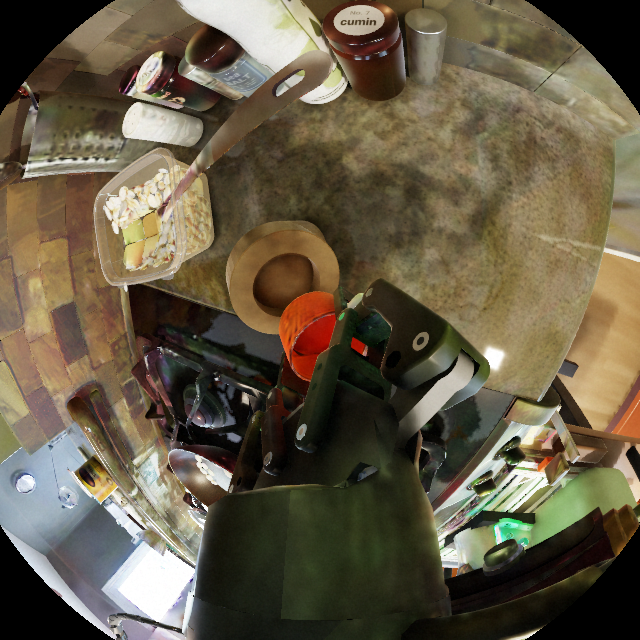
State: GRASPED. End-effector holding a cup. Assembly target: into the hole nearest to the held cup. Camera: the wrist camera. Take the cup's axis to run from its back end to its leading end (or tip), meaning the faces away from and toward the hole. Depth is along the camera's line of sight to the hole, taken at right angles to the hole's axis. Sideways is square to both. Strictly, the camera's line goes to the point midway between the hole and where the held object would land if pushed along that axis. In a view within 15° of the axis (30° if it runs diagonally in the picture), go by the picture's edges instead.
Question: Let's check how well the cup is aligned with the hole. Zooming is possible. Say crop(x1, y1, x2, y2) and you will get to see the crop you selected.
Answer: crop(180, 200, 370, 390)
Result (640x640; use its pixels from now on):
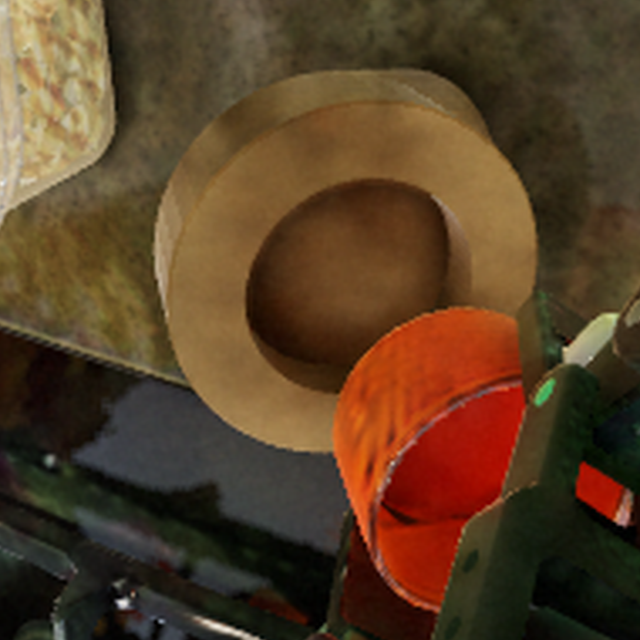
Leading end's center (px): (446, 413)
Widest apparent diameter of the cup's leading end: 234 px
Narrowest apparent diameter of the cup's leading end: 189 px
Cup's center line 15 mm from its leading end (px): (471, 450)
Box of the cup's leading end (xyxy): [331, 306, 552, 510]
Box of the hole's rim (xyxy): [245, 179, 472, 394]
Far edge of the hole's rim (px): (416, 370)
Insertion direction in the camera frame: [-0.39, -0.53, 0.75]
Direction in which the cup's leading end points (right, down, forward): [-0.36, -0.48, 0.80]
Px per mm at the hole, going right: 4.6
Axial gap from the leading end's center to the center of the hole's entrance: 24.6 mm
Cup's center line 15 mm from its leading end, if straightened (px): (474, 454)
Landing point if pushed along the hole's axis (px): (407, 357)

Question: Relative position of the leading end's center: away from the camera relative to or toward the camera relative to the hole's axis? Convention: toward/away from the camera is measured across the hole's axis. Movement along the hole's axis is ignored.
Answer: Away

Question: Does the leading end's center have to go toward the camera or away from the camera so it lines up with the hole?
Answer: Toward

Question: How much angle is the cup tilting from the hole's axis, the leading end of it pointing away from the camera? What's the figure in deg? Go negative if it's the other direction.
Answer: 4
